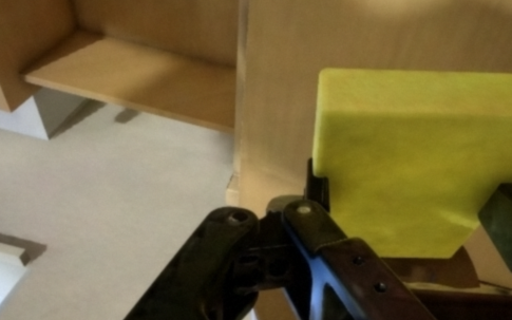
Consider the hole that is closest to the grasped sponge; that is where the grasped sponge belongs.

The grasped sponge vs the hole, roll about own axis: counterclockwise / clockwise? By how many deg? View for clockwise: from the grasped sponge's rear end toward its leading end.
counterclockwise, 12.2 degrees
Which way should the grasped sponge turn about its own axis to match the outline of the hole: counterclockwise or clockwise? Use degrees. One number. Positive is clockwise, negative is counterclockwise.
12.2
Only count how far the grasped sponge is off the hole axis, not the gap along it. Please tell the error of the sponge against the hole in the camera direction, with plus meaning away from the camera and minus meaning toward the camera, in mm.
+8 mm
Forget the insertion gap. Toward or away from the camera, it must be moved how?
Toward the camera
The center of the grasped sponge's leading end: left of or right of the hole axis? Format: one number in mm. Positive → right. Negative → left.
2
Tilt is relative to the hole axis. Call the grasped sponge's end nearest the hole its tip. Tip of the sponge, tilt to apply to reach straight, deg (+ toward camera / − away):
12.1°
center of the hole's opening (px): (365, 270)
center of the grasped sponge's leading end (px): (378, 241)
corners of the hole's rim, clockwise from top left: (300, 241), (435, 269), (436, 303), (292, 272)
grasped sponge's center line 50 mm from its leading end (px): (398, 193)
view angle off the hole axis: 32.3 degrees
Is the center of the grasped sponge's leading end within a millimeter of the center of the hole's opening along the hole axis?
no
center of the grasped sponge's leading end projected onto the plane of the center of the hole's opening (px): (373, 259)
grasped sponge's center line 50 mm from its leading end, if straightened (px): (397, 172)
